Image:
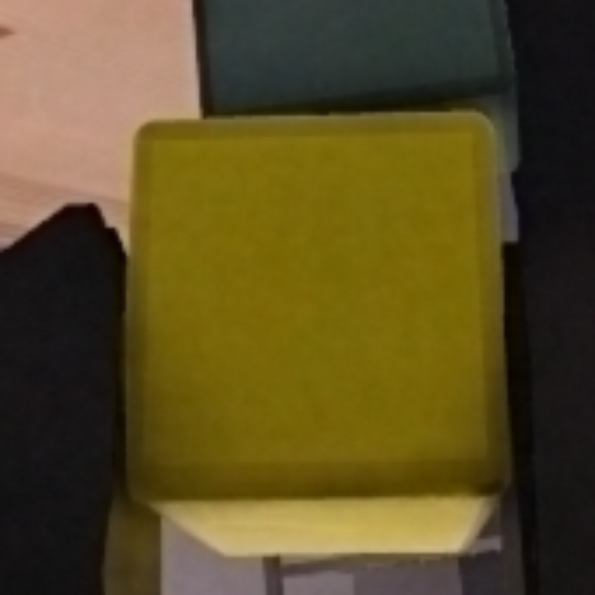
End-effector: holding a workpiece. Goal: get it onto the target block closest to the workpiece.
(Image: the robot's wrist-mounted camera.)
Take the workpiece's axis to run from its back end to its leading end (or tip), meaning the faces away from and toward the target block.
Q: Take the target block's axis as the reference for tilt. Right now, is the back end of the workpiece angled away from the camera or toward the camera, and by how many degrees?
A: Toward the camera, 2 degrees
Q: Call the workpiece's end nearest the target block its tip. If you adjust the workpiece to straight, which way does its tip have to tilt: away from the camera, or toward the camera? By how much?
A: Toward the camera, 2 degrees
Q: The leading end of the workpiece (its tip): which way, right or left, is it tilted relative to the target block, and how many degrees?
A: Right, 5°
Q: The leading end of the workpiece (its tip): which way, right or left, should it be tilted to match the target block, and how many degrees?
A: Left, 5°
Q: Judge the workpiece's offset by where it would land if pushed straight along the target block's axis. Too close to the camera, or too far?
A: Too close.
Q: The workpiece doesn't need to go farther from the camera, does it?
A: Yes, it does.
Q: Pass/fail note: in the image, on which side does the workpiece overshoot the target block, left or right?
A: Left
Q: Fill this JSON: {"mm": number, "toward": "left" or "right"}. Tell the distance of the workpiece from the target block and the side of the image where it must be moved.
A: {"mm": 5, "toward": "right"}
